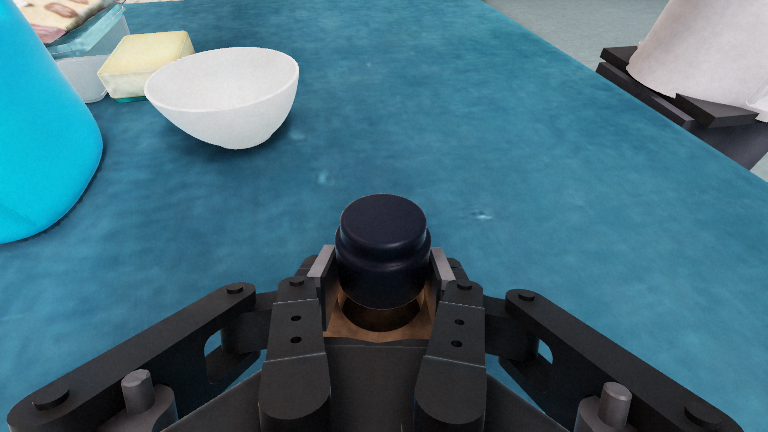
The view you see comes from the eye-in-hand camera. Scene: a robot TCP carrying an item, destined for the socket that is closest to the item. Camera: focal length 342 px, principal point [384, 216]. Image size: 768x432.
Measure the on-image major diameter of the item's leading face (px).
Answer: 86
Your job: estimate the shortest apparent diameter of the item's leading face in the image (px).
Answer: 65
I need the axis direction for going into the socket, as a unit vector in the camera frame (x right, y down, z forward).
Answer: [0.00, 0.70, 0.72]
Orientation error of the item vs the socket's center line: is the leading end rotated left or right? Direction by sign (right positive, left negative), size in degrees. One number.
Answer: -1
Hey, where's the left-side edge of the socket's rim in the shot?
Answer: [337, 291]
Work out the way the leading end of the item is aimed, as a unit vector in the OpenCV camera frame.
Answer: [-0.02, 0.79, 0.62]
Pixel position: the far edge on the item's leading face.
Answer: [381, 246]
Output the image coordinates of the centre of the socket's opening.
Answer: [380, 291]
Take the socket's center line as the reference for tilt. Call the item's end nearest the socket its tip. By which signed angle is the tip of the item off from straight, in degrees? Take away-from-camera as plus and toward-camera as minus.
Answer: -8°
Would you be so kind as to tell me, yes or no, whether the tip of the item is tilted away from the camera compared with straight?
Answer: No
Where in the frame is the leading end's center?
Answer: [382, 275]
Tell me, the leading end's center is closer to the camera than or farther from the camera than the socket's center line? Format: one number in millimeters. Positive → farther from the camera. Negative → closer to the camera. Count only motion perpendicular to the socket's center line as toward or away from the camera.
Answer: 2.4
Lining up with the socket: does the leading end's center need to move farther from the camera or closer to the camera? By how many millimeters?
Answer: 2.4 mm closer
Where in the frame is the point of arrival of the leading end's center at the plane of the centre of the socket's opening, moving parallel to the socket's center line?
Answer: [382, 286]
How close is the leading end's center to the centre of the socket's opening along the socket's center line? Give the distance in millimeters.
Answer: 9.4 mm
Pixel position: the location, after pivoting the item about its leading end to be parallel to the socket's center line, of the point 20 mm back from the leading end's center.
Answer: [382, 248]
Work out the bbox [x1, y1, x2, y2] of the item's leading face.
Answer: [339, 246, 425, 311]
